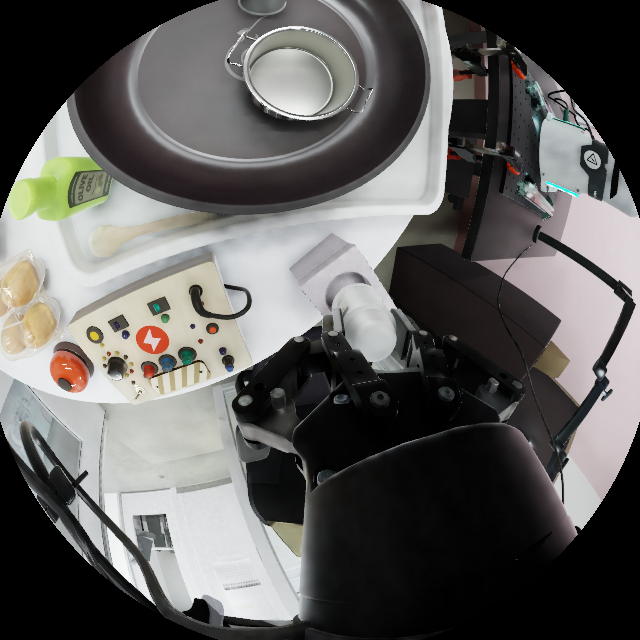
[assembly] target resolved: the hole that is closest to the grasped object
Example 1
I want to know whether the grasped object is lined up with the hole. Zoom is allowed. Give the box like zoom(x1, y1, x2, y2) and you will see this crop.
zoom(300, 260, 420, 380)
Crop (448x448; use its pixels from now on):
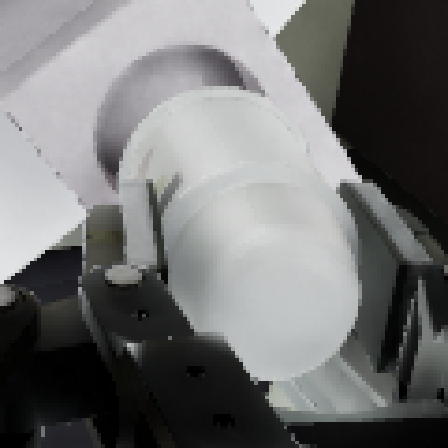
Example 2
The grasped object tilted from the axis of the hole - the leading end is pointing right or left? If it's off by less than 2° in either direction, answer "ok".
right
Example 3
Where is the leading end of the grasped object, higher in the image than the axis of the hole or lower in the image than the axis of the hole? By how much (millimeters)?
lower, 4.6 mm
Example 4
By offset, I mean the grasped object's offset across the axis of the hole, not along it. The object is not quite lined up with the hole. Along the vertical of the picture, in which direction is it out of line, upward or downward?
Downward
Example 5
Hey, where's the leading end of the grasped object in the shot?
[216, 182]
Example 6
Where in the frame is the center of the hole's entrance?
[185, 134]
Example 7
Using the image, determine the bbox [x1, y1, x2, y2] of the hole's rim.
[95, 44, 271, 219]
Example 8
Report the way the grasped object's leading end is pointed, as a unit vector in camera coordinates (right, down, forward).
[0.00, -0.34, 0.94]
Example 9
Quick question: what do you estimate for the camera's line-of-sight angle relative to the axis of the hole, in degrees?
21°
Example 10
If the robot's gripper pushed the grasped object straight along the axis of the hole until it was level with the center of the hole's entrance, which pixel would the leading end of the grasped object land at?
[190, 150]
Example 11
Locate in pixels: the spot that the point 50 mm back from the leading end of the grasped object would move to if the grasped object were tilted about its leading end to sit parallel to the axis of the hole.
[286, 270]
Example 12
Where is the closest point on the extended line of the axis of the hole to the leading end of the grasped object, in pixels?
[210, 164]
